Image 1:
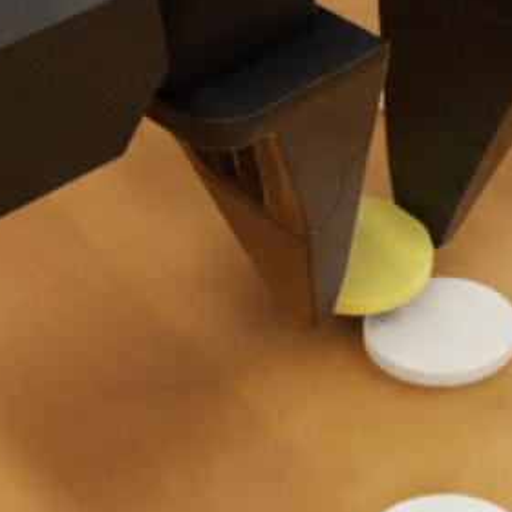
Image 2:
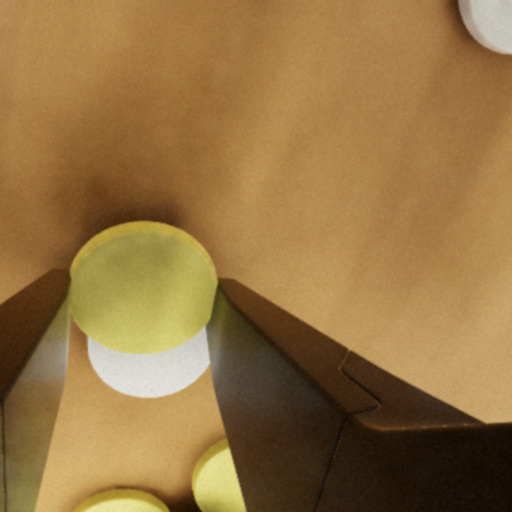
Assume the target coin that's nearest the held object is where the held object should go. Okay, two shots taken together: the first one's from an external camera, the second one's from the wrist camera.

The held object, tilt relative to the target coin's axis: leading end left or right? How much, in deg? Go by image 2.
Right, 5.7 degrees

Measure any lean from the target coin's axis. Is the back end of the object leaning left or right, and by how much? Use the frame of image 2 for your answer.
Left, 5.7°

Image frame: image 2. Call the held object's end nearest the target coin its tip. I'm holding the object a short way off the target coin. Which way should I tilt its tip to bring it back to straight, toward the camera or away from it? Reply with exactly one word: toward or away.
away

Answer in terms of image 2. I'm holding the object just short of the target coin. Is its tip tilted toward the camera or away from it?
Toward the camera.

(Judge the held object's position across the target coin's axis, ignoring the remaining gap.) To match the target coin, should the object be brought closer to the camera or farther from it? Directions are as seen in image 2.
Farther

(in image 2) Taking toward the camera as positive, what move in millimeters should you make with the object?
-18 mm
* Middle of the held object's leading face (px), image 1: [355, 260]
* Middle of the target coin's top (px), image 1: [441, 321]
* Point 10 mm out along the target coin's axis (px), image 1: [440, 277]
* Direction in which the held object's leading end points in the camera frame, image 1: [-0.06, 0.65, 0.76]
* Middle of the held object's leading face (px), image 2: [141, 286]
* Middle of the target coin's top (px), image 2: [152, 345]
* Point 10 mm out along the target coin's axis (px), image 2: [159, 371]
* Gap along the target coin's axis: 7 mm
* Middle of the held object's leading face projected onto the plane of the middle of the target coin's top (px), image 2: [138, 270]
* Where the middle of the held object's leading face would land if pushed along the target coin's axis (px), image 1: [356, 293]
